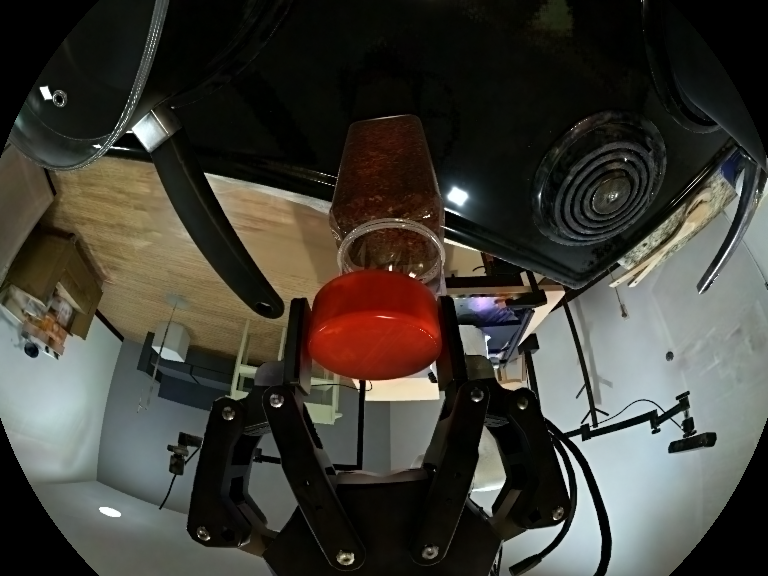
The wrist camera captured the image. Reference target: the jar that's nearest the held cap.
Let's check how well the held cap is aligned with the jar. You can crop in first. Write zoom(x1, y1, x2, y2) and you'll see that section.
zoom(240, 170, 520, 450)
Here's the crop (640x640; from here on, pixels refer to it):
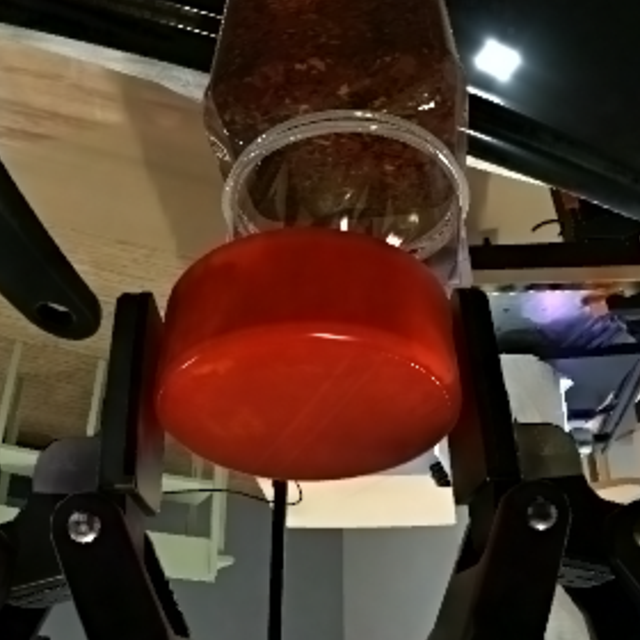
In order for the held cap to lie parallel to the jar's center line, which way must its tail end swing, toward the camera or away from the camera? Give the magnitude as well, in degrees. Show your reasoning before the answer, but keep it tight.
If it were straight, the held cap would be seen about 62° from end-on
It's seen about 53° from end-on
Its tail end leans 62 - 53 = 9° toward the camera, so its leading end points away from the camera
=> Away, 9 degrees
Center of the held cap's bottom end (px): (307,327)
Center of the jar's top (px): (347,292)
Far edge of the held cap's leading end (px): (310,400)
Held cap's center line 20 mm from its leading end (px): (306,416)
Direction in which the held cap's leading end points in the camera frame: [-0.02, -0.74, 0.67]
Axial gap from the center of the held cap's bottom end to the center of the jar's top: 7.1 mm
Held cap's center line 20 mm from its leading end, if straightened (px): (305,423)
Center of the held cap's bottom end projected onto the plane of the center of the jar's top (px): (307,297)
